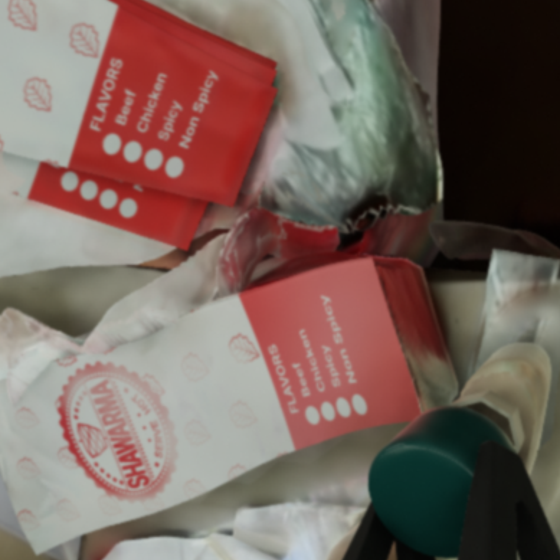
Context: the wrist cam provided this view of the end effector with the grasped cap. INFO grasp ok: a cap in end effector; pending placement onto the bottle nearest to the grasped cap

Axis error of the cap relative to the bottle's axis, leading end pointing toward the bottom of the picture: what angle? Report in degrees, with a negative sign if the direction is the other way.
-14

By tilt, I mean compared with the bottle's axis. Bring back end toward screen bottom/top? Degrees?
Toward screen top, 14°

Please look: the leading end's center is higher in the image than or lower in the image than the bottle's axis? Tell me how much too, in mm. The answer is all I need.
0.3 mm lower

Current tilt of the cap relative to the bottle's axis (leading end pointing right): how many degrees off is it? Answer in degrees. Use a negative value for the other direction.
10

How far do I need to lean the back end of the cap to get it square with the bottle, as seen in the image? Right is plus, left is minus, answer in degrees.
10°
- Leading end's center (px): (459, 463)
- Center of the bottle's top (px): (475, 441)
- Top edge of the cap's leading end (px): (453, 405)
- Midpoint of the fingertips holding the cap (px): (446, 467)
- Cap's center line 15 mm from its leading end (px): (437, 491)
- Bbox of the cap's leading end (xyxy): [404, 405, 519, 515]
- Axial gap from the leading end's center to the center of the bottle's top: 26.3 mm
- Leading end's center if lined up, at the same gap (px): (458, 462)
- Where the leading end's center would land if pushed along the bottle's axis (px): (475, 442)
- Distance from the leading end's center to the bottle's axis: 0.3 mm
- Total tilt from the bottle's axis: 18 degrees
